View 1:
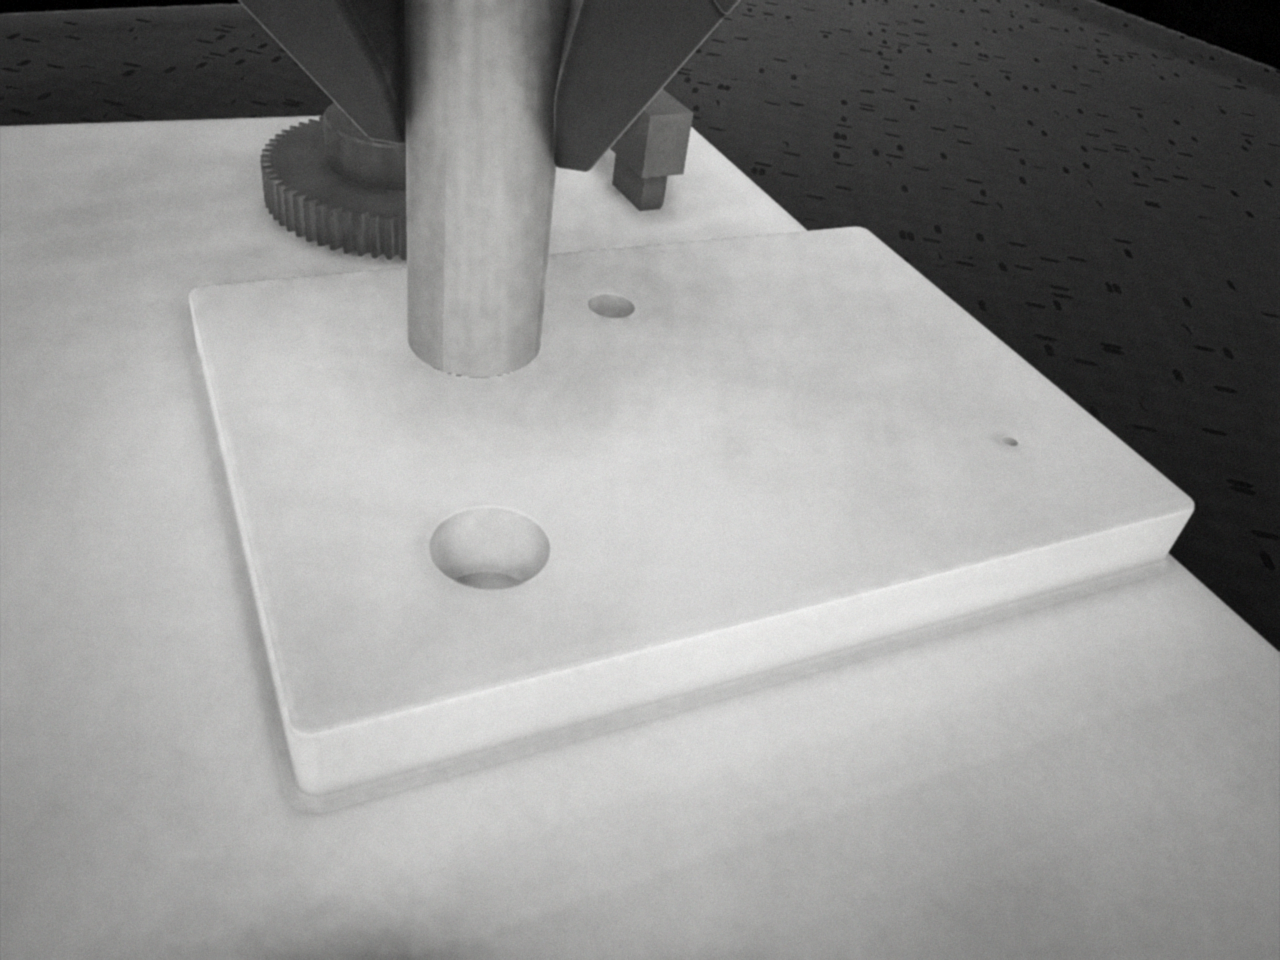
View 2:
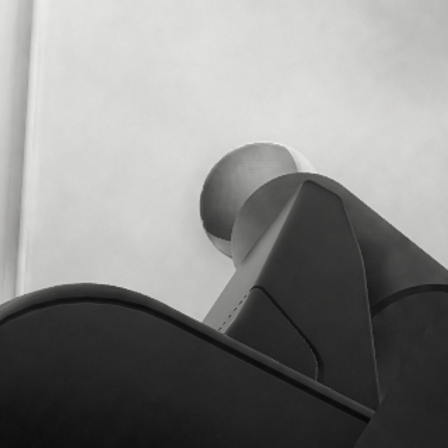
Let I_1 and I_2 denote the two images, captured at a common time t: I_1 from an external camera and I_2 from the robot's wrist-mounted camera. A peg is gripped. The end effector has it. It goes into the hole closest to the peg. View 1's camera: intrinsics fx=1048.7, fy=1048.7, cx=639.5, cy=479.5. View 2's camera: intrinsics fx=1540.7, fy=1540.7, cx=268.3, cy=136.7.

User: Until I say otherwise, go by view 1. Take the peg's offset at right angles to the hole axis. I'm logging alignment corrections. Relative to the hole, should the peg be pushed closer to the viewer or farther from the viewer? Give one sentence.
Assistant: It should be pushed closer to the viewer.
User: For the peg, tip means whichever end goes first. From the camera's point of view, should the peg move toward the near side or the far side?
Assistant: Toward the near side.
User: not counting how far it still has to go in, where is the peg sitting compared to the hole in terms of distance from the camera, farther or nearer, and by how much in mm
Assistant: farther, 1.2 mm
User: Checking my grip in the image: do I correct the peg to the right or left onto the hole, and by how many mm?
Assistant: Right, 3.2 mm
